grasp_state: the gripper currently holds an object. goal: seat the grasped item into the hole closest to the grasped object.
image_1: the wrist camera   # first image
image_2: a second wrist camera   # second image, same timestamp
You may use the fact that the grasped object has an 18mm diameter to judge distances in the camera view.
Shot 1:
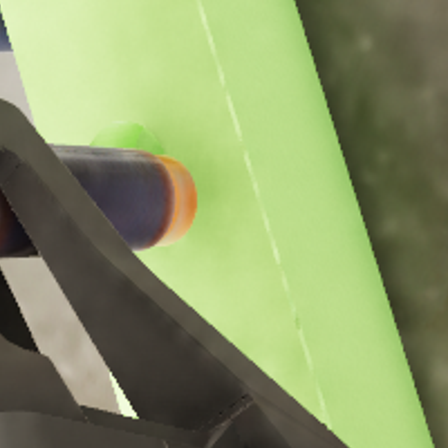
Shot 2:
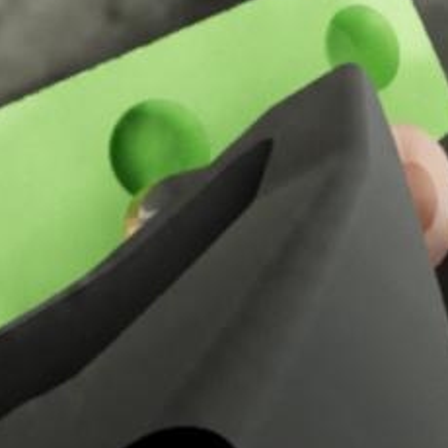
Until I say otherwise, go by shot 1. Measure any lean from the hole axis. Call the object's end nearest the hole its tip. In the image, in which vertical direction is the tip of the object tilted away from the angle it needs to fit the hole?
Down

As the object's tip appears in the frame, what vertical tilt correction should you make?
Tip tilted up

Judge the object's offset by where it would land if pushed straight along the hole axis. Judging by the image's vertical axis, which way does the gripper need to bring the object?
Up

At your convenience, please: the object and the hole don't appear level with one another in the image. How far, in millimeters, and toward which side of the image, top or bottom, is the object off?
Toward the bottom, 7 mm

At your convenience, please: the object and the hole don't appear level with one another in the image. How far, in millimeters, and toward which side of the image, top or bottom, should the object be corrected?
Toward the top, 7 mm

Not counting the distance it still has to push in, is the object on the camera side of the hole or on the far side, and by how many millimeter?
On the camera side, 12 mm.

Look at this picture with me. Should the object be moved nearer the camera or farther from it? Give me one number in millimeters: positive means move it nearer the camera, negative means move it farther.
-12 mm
